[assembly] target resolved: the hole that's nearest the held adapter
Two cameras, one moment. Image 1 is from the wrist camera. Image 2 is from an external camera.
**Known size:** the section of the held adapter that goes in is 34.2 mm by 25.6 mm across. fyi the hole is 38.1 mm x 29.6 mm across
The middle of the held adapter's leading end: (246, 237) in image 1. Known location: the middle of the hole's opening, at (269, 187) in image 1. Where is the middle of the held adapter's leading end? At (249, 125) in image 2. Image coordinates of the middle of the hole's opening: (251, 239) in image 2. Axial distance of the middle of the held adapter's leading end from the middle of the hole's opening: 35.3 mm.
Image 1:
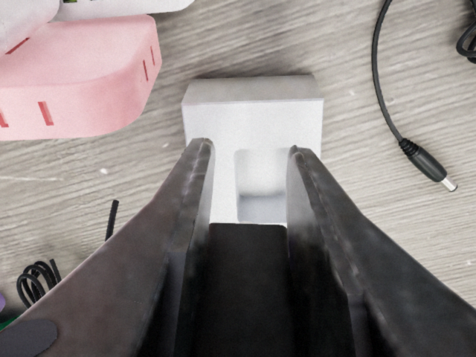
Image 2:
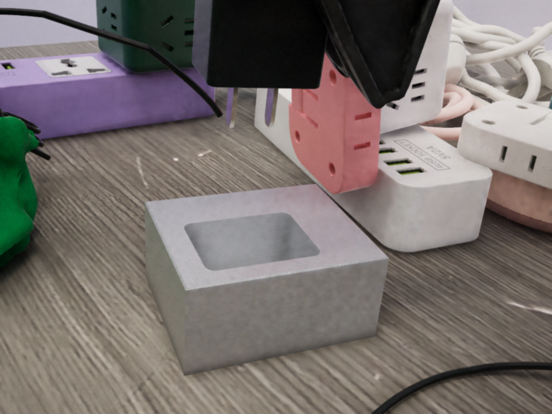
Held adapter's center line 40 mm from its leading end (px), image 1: (244, 322)
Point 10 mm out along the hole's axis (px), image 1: (270, 200)
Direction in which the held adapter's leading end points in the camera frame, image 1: [0.03, -0.46, 0.89]
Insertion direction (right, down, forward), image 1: [0.03, -0.50, 0.86]
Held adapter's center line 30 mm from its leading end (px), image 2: (259, 29)
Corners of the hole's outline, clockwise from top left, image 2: (181, 224), (287, 211), (323, 254), (207, 271)
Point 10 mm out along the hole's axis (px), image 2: (252, 212)
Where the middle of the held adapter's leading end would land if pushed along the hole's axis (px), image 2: (243, 224)
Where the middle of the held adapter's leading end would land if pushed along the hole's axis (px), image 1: (247, 186)

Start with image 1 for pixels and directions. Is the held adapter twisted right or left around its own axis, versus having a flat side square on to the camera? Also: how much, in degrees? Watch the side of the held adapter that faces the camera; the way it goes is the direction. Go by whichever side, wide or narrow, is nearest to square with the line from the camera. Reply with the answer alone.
Right, 0.5°

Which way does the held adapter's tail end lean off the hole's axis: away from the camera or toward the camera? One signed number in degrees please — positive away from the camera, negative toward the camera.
-2.4

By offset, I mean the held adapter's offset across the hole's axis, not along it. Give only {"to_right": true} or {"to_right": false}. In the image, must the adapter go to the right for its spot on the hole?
{"to_right": true}

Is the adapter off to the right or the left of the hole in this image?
The left

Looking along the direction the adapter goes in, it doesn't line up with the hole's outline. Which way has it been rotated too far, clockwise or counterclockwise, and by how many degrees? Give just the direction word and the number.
clockwise 3.8

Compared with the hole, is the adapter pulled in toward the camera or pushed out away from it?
Pulled in

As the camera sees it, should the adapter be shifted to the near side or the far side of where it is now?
the far side

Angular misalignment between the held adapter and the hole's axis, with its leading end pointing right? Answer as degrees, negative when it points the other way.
0.1

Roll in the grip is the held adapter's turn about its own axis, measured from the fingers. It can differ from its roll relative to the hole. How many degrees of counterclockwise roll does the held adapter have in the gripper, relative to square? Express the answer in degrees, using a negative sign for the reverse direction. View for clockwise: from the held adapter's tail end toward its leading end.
1.0

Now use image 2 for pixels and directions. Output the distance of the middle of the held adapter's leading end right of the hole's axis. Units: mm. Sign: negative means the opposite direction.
-2.8
